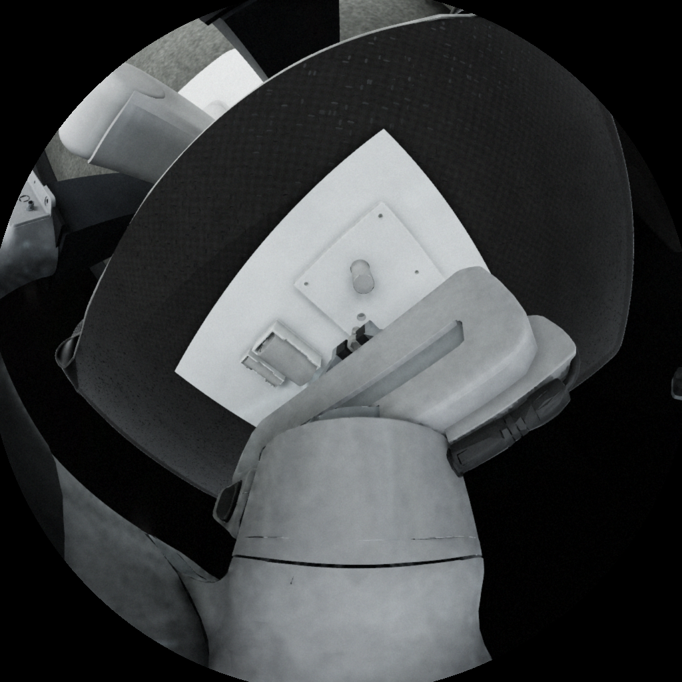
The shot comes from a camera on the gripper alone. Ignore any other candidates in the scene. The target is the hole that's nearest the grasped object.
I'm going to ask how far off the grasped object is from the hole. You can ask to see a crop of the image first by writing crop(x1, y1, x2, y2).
crop(310, 280, 410, 380)
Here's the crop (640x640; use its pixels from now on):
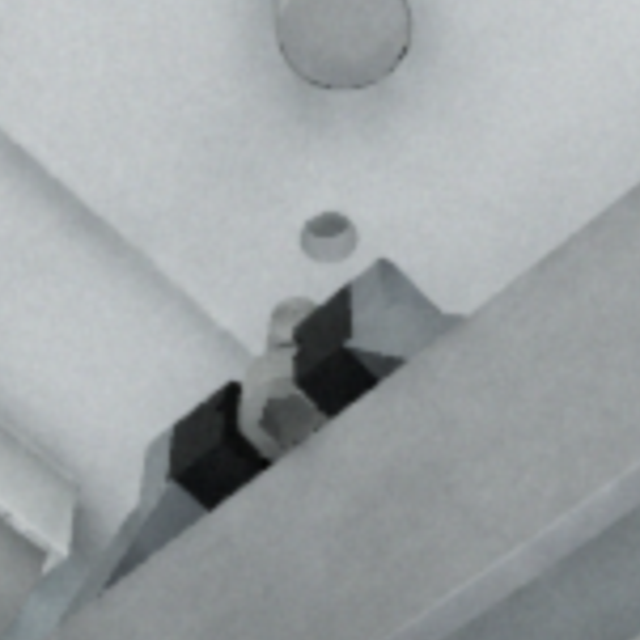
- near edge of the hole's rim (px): (326, 213)
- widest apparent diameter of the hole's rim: 58 px
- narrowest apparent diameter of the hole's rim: 50 px
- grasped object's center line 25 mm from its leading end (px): (290, 408)
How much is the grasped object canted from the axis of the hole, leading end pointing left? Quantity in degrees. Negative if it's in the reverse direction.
-4
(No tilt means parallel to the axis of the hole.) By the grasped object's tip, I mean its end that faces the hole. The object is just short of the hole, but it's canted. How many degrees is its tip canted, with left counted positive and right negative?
-4°
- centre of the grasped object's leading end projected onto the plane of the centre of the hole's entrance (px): (289, 231)
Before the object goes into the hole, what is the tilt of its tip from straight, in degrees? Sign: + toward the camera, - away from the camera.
-6°
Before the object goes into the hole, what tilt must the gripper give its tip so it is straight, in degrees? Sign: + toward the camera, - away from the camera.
+6°
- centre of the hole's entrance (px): (329, 239)
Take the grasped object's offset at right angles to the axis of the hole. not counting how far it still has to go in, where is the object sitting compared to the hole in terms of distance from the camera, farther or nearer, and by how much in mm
nearer, 2.1 mm
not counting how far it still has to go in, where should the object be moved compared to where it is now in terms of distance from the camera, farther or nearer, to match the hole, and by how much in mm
farther, 2.1 mm
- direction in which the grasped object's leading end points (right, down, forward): [0.10, -0.46, 0.88]
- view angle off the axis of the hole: 28 deg
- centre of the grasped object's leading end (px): (298, 323)
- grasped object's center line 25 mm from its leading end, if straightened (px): (308, 425)
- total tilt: 8 deg
